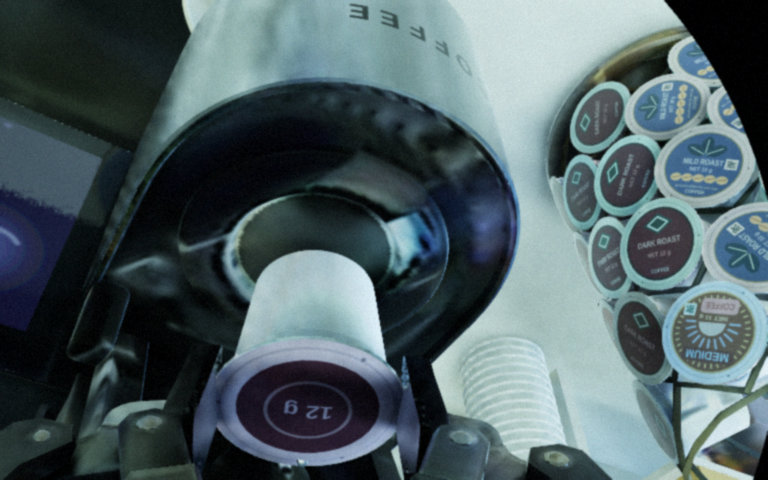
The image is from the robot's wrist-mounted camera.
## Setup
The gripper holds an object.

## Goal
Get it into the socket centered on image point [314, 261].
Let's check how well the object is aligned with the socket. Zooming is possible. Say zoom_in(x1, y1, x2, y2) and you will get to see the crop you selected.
zoom_in(110, 130, 460, 480)
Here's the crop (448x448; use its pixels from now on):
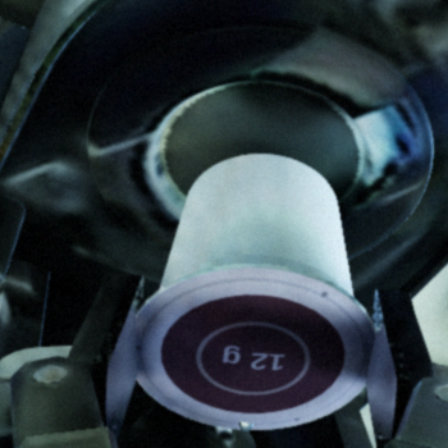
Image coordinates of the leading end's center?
[262, 211]
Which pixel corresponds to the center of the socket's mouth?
[261, 168]
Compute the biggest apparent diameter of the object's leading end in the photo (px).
153 px
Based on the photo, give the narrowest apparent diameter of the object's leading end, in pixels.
113 px
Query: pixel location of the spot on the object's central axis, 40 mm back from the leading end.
[255, 341]
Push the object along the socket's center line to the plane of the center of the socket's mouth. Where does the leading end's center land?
[263, 181]
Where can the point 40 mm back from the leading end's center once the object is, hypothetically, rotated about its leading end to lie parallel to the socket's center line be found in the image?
[255, 350]
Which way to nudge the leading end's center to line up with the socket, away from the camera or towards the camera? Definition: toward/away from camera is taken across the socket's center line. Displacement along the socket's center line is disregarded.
towards
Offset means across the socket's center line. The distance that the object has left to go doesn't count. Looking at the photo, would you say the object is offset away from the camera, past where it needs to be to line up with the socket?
Yes
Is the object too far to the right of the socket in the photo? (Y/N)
Y
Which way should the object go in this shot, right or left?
It should go left.
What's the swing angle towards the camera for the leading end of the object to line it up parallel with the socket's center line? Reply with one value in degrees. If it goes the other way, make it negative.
4
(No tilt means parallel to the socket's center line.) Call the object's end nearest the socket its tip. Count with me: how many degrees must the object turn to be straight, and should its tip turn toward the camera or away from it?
4 degrees, toward the camera.
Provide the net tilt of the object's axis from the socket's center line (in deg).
4 degrees
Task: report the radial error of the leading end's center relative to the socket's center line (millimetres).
4.5 mm
